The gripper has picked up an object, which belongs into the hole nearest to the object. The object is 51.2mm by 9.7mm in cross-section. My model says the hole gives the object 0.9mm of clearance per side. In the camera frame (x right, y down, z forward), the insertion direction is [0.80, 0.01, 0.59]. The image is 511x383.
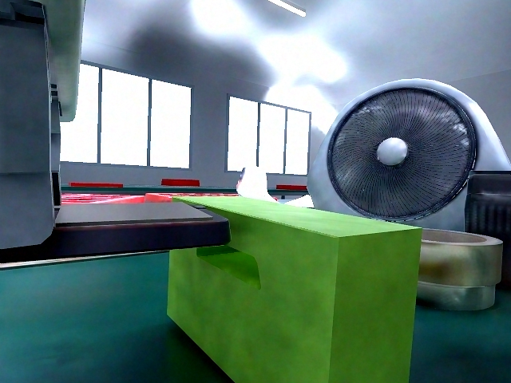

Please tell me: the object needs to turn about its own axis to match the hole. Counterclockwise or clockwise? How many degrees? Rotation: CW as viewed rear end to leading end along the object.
counterclockwise, 1°
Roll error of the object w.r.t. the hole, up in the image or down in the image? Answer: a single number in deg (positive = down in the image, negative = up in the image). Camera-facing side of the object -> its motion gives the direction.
1
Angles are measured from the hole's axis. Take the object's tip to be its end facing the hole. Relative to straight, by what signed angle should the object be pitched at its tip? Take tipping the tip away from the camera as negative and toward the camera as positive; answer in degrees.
-9°
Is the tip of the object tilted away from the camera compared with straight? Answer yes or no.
no
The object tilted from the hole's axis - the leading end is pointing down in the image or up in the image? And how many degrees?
down, 1°
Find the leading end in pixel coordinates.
(213, 220)
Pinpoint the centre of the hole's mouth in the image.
(224, 258)
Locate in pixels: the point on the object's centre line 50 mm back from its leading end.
(81, 226)
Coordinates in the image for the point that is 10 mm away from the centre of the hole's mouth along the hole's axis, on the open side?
(203, 260)
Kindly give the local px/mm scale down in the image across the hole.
2.4
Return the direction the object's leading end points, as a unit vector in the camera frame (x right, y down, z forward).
[0.89, 0.00, 0.46]
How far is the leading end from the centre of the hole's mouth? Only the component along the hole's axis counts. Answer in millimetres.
4.5 mm
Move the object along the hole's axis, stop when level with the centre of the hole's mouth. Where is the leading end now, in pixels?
(222, 220)
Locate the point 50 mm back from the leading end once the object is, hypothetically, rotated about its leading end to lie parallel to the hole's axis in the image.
(83, 226)
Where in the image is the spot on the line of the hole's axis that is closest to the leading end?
(215, 259)
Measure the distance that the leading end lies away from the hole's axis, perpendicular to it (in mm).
16.3 mm
